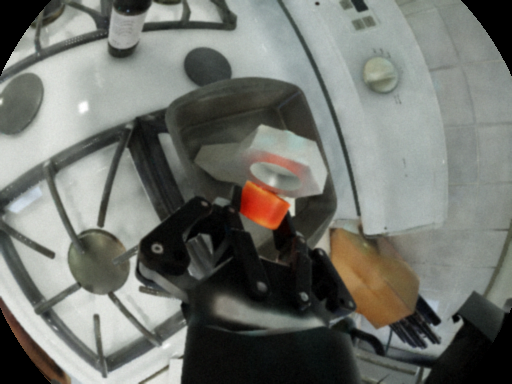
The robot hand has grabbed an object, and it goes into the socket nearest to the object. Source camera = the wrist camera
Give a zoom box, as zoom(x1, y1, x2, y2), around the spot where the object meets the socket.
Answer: zoom(230, 130, 330, 230)
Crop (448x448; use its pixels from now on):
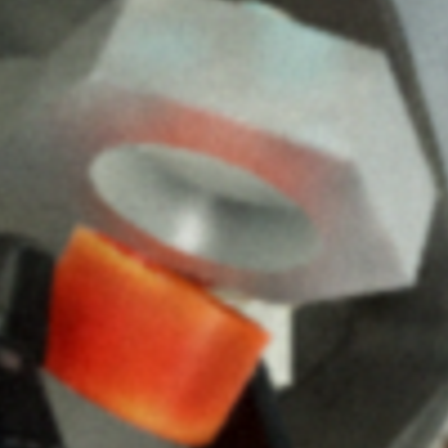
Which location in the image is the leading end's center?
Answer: (176, 279)
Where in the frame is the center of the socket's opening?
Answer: (203, 213)
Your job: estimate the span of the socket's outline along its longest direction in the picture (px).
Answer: 243
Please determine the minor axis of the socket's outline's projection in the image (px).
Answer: 98
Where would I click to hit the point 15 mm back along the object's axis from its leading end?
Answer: (138, 346)
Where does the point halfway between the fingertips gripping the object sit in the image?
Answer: (123, 331)
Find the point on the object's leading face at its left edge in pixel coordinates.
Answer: (79, 224)
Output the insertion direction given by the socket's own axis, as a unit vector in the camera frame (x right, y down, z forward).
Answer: [0.36, -0.88, 0.30]
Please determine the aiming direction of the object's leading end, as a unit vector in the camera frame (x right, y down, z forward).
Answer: [0.49, -0.87, -0.07]
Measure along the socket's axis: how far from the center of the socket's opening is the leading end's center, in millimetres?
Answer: 9.0 mm
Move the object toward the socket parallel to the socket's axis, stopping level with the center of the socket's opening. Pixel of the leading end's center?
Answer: (192, 238)
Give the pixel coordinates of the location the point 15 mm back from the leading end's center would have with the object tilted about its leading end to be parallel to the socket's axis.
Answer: (148, 350)
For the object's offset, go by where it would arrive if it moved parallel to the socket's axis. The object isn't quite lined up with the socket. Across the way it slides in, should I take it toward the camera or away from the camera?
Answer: toward
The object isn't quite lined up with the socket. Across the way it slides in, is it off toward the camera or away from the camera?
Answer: away
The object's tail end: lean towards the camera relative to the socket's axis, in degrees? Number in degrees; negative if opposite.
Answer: -21
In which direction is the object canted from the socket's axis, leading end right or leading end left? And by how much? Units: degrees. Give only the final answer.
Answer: 8° right
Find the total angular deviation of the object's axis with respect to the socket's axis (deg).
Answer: 23
